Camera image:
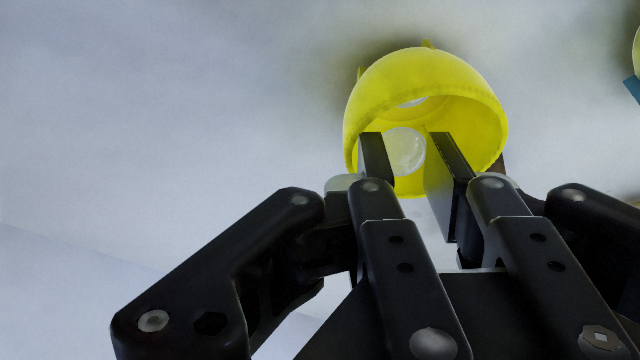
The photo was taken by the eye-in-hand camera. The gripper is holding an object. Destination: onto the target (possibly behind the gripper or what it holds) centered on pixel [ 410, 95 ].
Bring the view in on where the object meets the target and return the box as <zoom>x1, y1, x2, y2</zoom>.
<zoom>320, 40, 480, 200</zoom>
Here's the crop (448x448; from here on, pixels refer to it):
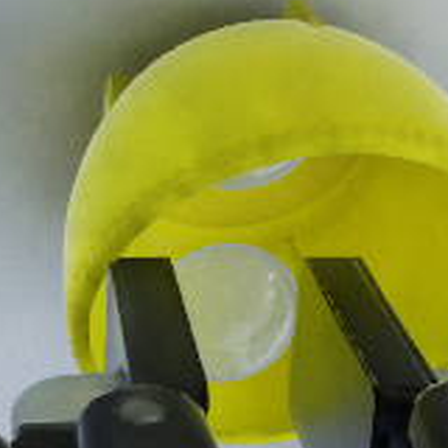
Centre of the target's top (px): [253, 154]
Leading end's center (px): [219, 302]
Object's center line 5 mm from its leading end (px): [225, 326]
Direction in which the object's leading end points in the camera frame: [-0.02, -0.65, 0.76]
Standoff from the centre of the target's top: 24.0 mm
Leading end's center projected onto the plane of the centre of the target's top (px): [186, 170]

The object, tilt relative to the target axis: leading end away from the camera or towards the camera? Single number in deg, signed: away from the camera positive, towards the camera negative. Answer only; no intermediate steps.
12

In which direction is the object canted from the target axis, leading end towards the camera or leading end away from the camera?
Away
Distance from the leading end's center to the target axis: 9.2 mm
